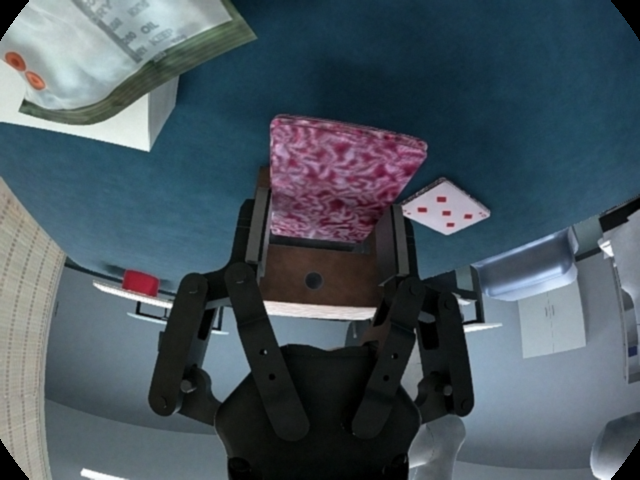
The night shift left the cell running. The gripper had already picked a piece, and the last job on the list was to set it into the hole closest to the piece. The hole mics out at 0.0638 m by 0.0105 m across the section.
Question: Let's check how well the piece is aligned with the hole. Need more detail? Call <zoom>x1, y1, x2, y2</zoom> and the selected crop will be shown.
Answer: <zoom>230, 100, 460, 330</zoom>
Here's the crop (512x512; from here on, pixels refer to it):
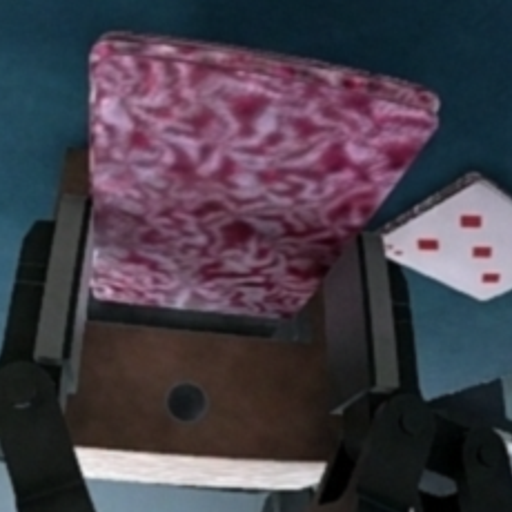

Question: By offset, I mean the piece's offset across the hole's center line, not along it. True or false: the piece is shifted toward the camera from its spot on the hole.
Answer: False

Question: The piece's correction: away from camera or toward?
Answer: Toward the camera.

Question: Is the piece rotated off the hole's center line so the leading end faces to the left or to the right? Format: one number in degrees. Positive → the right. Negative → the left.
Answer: 1

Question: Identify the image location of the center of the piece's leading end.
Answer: (195, 300)

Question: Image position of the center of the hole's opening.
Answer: (190, 313)

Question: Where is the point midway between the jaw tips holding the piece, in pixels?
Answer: (220, 243)

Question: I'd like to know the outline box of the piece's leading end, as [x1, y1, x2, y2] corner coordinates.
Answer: [96, 281, 290, 319]

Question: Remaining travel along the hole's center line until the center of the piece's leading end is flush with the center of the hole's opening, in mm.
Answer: 2.9 mm

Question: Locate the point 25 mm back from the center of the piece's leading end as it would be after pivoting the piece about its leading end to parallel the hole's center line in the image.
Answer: (211, 257)

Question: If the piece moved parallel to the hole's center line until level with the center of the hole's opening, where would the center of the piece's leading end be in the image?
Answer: (193, 305)

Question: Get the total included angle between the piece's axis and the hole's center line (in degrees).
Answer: 1
